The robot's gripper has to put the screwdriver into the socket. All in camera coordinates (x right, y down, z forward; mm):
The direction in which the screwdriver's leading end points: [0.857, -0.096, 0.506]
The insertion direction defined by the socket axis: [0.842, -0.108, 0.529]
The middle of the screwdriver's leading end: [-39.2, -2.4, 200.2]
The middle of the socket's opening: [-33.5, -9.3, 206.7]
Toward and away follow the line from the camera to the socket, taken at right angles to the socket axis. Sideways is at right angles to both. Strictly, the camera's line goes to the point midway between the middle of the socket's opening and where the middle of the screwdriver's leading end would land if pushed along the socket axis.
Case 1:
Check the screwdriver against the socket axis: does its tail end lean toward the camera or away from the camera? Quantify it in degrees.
2° away
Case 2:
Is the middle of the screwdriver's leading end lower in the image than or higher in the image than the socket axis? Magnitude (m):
0.0060 m lower
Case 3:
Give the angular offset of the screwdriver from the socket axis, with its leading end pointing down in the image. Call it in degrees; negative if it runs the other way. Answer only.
+1
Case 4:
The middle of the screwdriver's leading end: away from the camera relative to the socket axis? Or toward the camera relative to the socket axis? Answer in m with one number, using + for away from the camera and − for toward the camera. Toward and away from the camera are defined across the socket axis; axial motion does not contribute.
-0.0024
